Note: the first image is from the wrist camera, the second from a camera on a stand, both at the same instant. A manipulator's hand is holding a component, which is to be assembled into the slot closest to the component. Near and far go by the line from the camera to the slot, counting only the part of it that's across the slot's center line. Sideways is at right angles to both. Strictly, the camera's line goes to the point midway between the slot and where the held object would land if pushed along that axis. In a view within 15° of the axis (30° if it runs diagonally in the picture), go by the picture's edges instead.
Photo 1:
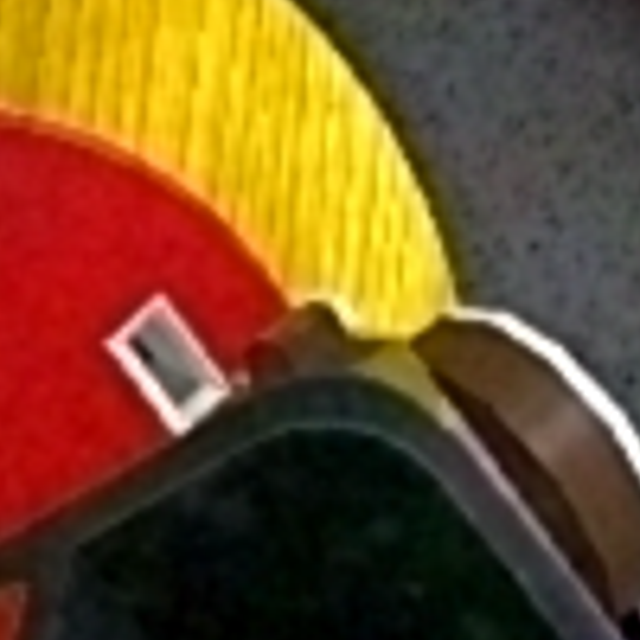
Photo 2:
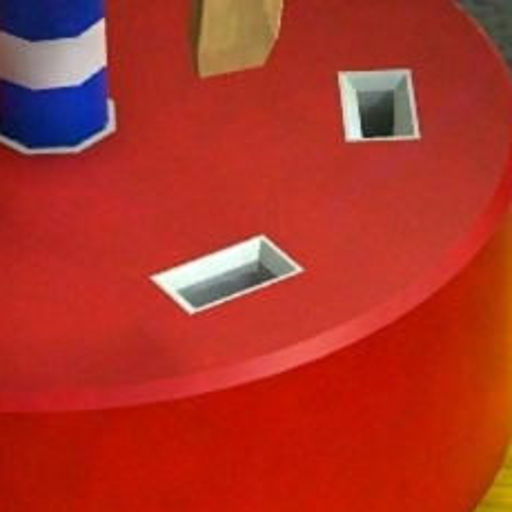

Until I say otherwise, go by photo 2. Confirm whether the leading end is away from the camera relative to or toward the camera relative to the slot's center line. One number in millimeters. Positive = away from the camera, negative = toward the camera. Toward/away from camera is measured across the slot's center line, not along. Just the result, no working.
0.4
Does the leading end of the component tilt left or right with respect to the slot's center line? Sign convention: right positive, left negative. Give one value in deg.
-6
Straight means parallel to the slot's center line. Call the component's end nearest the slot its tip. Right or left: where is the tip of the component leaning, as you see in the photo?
left
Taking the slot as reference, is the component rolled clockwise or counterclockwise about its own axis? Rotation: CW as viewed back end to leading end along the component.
Clockwise
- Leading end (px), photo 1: (248, 408)
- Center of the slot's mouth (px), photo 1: (169, 366)
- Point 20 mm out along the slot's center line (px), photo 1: (235, 403)
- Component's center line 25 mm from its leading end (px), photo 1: (356, 432)
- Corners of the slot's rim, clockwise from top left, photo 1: (120, 343), (158, 308), (218, 388), (180, 423)
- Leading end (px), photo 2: (228, 69)
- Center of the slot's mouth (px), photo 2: (227, 274)
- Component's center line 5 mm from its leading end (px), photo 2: (233, 29)
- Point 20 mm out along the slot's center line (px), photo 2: (224, 112)
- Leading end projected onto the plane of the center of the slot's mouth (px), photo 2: (232, 271)
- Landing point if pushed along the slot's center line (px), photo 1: (165, 362)
